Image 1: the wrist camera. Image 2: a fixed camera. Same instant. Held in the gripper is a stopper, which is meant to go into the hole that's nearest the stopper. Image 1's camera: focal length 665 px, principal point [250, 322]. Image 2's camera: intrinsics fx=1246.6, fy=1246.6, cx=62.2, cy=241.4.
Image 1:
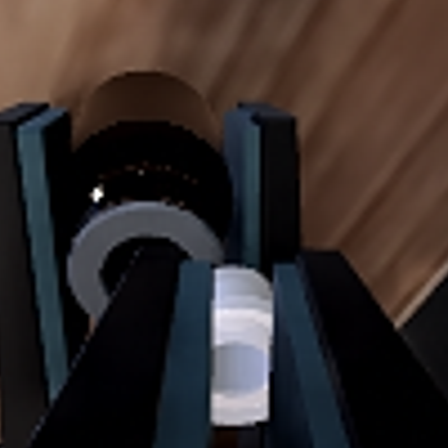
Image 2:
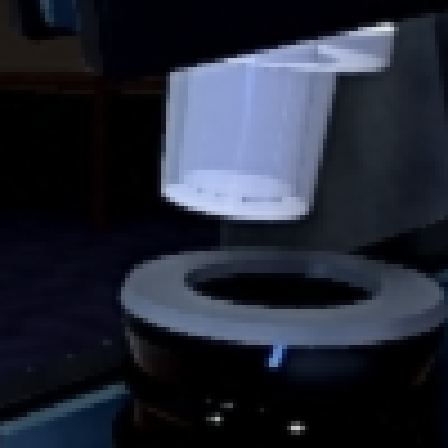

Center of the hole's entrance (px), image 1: [149, 277]
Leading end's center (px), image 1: [233, 300]
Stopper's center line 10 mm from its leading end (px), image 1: [234, 356]
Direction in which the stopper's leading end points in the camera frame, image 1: [-0.04, -0.64, 0.77]
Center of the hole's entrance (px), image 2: [281, 282]
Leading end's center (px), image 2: [235, 200]
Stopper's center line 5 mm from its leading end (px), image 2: [245, 126]
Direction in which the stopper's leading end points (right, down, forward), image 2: [-0.09, 0.96, 0.28]
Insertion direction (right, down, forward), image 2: [0.00, 0.98, 0.22]
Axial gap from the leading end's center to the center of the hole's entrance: 3.1 mm
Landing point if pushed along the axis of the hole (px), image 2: [234, 246]
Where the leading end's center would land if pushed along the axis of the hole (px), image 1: [230, 286]
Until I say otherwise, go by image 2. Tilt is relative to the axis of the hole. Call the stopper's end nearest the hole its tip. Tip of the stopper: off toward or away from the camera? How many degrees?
Away, 3°
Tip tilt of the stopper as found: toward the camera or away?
As found, the tip is tilted 3° away from the camera.
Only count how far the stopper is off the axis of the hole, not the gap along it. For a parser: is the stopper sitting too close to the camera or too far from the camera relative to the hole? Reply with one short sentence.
It is too far from the camera.
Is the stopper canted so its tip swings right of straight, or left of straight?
Left
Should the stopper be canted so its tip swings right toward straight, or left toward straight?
Right
